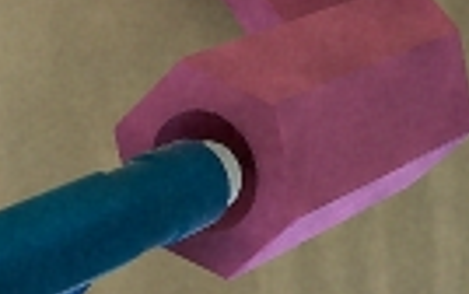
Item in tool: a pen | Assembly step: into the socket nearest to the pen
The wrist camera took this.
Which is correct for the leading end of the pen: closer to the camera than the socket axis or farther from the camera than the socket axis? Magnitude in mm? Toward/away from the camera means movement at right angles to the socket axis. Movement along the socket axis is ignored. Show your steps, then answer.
Leading end at [214, 173], socket at [202, 171]
Gap along the axis ≈ 2.1 mm
Pushed straight in, it lands at [226, 168]
Its miss has a component of 23.5 px closer to the camera
Scale that way ≈ 8.95 px/mm
Offset = 23.5 / 8.95 = 2.6 mm
Answer: 2.6 mm closer
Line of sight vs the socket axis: 35°
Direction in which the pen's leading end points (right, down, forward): [0.59, -0.27, 0.76]
